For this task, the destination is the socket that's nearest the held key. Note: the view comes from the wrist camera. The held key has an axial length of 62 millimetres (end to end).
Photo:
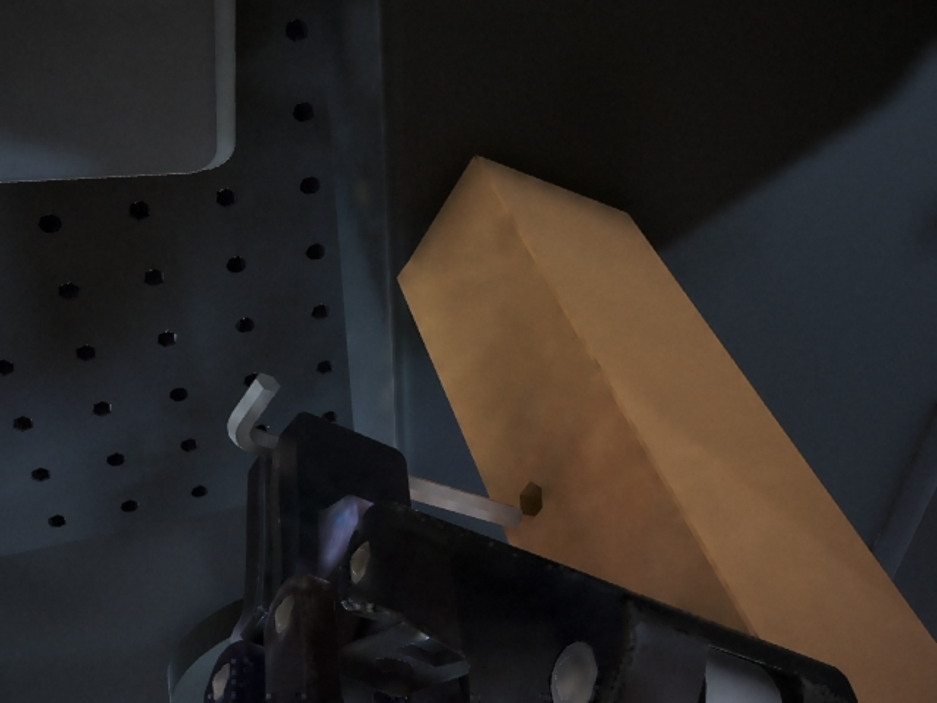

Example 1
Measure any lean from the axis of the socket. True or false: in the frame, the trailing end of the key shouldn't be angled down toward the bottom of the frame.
False
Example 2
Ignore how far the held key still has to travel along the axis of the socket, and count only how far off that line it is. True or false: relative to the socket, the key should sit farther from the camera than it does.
False
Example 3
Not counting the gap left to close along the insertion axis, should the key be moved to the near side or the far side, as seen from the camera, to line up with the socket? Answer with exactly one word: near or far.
near
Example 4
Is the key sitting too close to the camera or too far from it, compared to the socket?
Too far
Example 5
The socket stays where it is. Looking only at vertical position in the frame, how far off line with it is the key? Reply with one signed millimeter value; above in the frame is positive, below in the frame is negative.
-4 mm
